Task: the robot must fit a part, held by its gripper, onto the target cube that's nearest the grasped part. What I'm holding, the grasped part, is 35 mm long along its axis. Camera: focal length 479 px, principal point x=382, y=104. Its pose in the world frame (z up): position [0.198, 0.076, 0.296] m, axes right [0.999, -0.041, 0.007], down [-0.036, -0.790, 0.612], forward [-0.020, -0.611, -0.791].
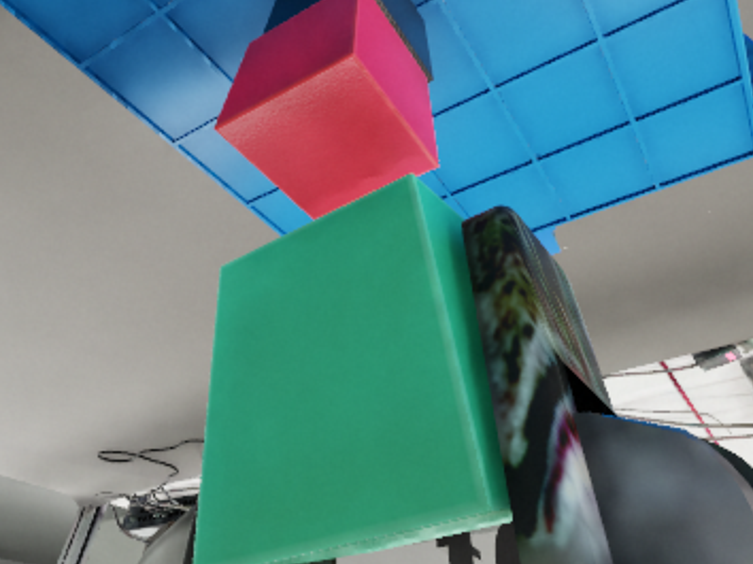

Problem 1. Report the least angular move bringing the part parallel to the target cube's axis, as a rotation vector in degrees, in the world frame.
[-9, -8, 0]
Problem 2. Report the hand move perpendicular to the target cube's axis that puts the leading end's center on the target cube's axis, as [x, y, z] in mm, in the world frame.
[-9.6, -0.3, 0.0]
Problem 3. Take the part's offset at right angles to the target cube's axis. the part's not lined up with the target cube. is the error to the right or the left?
to the right
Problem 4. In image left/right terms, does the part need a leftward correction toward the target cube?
Yes
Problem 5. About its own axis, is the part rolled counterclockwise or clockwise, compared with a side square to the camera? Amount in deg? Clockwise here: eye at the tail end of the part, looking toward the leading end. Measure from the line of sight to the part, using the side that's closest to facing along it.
Counterclockwise, 30 deg
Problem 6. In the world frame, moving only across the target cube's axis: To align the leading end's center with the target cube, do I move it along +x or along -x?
-x
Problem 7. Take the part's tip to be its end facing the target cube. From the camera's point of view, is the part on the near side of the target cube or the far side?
The near side.
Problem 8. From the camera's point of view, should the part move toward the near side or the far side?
Toward the far side.
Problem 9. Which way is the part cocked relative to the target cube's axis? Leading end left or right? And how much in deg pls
Left, 9 deg
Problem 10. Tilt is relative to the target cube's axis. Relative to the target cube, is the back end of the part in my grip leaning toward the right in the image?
Yes
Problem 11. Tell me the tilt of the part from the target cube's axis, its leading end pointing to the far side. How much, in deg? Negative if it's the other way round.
-8
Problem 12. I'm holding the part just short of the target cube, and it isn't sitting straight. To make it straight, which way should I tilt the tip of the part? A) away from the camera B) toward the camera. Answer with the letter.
A
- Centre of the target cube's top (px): x=330, y=149
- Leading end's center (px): x=373, y=259
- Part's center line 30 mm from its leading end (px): x=406, y=485
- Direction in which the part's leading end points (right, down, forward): [-0.15, -0.71, 0.69]
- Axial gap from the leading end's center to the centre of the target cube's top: 27.8 mm
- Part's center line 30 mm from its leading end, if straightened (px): x=371, y=481
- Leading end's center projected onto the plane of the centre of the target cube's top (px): x=375, y=146
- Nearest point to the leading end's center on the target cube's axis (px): x=316, y=262
